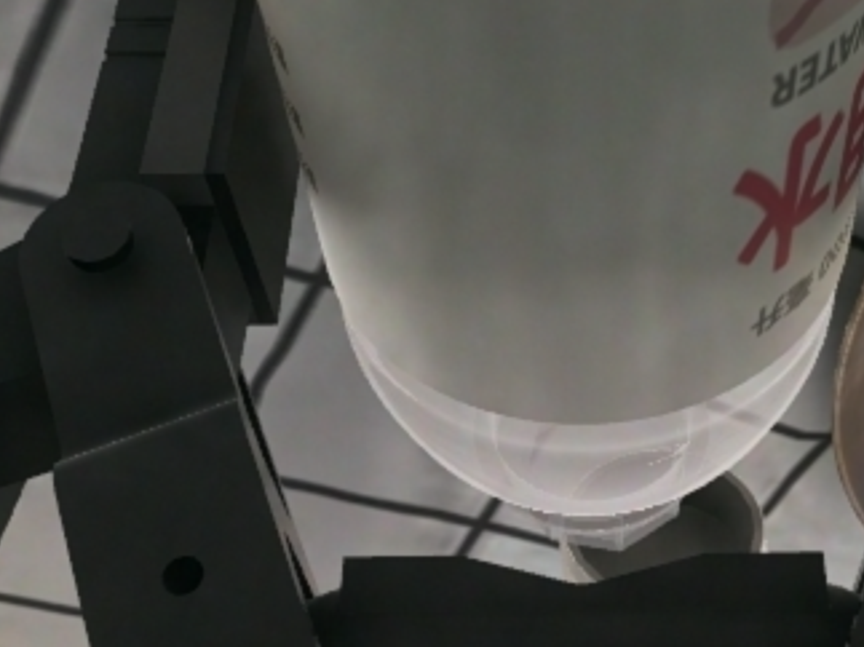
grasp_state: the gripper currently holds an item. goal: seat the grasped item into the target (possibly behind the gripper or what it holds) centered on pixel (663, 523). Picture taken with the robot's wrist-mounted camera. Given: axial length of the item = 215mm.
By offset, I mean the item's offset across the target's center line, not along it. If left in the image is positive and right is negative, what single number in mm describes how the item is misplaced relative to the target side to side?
+8.9 mm
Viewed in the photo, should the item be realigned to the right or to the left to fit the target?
Right
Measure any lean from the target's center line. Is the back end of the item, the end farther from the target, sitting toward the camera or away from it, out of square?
Toward the camera
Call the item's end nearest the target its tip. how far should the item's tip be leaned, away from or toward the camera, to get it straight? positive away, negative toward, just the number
-13°
